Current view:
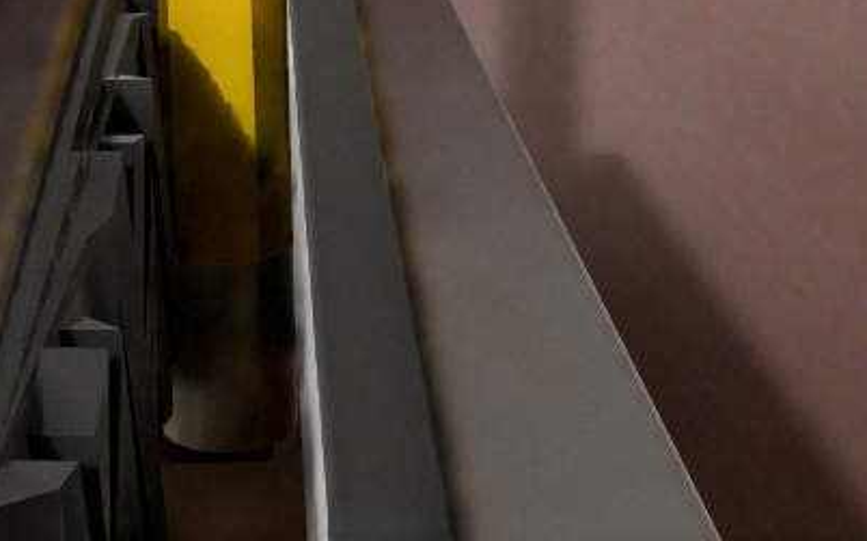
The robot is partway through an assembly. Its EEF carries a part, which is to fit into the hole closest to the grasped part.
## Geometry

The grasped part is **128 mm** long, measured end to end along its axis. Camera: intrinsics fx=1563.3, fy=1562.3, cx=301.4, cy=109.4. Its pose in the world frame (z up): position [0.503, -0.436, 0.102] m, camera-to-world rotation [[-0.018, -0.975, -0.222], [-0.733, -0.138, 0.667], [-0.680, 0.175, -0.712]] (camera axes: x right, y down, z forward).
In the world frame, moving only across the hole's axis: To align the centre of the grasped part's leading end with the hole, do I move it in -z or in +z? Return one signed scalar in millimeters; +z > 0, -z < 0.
-3
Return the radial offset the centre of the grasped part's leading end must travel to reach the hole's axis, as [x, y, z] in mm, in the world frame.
[0.0, 3.3, -2.6]
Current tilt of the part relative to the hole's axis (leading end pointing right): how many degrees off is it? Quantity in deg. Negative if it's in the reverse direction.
0
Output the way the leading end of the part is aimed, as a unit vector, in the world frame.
[-1.00, -0.01, 0.00]
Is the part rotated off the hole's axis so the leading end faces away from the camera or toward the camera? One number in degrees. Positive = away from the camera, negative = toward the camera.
-1
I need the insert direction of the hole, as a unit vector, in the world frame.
[-1.00, 0.00, 0.00]
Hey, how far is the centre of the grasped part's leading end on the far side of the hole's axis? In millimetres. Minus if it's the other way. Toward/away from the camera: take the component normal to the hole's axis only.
-4
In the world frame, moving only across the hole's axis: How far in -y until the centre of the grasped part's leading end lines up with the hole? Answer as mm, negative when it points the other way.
-3
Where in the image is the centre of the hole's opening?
[223, 425]
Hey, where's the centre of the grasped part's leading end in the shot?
[230, 423]
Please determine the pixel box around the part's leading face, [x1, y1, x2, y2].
[163, 397, 296, 452]
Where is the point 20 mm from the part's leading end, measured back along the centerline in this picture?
[216, 53]
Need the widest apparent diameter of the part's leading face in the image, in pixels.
134 px
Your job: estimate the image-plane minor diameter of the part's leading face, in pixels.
54 px
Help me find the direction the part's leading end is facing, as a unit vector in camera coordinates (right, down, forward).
[0.03, 0.98, 0.21]
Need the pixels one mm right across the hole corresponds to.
17.8
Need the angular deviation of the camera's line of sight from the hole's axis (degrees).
66 degrees
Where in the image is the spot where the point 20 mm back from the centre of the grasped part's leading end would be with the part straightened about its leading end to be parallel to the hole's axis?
[218, 54]
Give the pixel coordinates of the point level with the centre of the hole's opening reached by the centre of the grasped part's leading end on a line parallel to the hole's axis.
[231, 458]
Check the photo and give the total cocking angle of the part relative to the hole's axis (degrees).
1 degree
